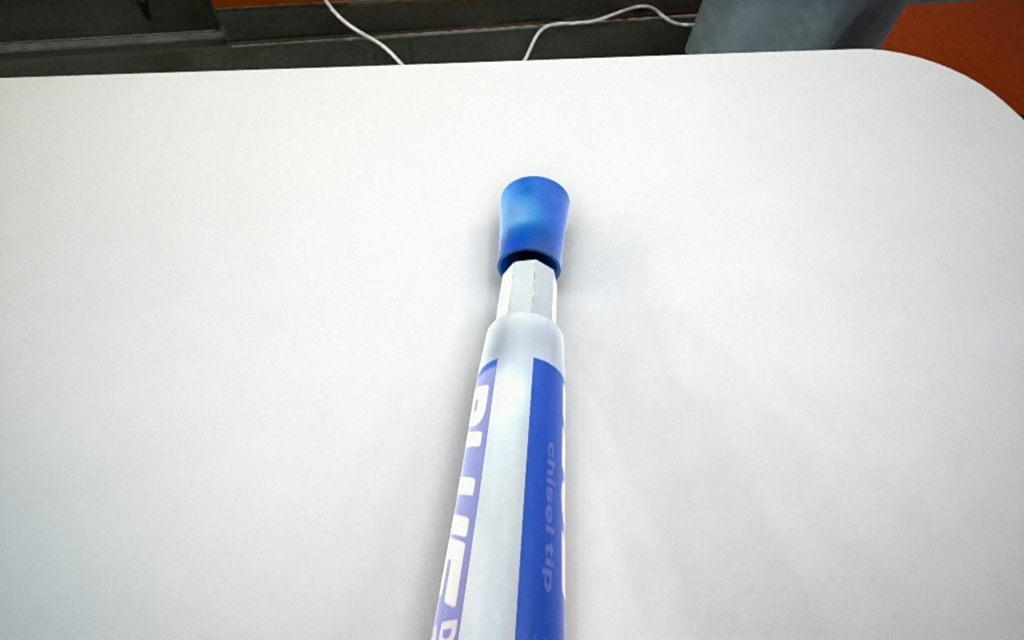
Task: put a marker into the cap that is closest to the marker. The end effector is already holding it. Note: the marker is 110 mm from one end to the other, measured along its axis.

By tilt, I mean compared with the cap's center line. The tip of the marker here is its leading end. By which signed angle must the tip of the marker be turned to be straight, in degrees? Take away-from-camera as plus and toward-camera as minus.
-12°
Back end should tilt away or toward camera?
away
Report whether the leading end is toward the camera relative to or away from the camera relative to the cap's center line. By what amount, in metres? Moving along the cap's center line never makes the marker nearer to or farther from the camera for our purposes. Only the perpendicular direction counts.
Toward, 0.0028 m
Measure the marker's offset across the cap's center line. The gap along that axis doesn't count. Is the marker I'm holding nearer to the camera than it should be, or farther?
It's nearer than it should be.
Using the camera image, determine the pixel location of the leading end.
(529, 280)
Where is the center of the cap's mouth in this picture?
(528, 269)
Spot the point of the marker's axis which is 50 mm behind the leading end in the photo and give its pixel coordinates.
(512, 478)
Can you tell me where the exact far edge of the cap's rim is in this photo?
(527, 287)
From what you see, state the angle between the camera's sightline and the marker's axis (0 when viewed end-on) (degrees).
40 degrees
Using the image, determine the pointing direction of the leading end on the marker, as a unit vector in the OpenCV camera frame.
[0.08, -0.70, 0.71]
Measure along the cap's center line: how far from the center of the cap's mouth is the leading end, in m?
0.0057 m
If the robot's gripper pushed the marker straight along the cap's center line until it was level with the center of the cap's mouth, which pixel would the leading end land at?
(531, 262)
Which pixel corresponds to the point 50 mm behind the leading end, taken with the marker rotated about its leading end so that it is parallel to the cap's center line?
(509, 500)
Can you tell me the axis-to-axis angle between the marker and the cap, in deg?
12 degrees
